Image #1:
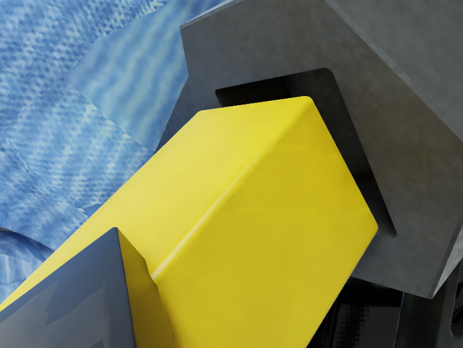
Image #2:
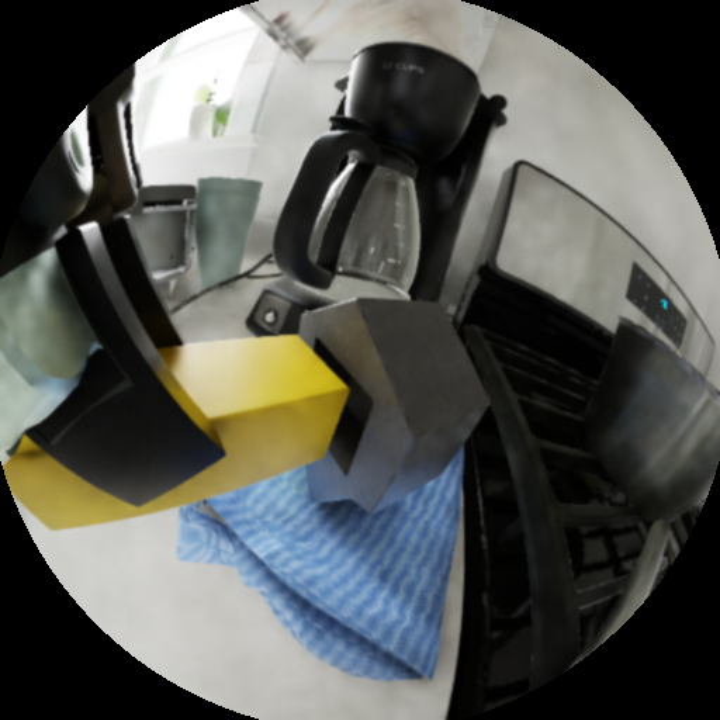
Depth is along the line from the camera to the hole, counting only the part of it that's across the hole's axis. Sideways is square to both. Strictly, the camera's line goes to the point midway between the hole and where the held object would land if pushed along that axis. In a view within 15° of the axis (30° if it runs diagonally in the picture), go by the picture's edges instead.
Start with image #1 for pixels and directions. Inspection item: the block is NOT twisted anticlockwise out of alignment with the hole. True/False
True
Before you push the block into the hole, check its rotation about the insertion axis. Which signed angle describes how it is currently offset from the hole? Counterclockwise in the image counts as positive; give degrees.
-2°
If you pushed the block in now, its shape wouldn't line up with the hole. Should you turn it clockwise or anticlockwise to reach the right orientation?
Turn it anticlockwise.
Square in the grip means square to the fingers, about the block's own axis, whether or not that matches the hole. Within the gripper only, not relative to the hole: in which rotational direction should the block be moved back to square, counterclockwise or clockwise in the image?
Counterclockwise
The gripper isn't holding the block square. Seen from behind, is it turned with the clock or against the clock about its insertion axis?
It's turned with the clock.
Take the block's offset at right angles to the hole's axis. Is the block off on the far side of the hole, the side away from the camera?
No
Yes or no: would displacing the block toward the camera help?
No
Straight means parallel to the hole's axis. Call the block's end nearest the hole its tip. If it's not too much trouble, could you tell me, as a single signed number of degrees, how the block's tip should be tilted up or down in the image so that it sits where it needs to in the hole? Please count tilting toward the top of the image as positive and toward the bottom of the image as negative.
-9°
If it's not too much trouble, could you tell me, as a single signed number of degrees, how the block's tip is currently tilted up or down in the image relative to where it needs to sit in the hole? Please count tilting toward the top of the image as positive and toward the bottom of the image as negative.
+9°
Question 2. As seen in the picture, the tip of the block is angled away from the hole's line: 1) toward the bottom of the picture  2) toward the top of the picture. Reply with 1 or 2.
2
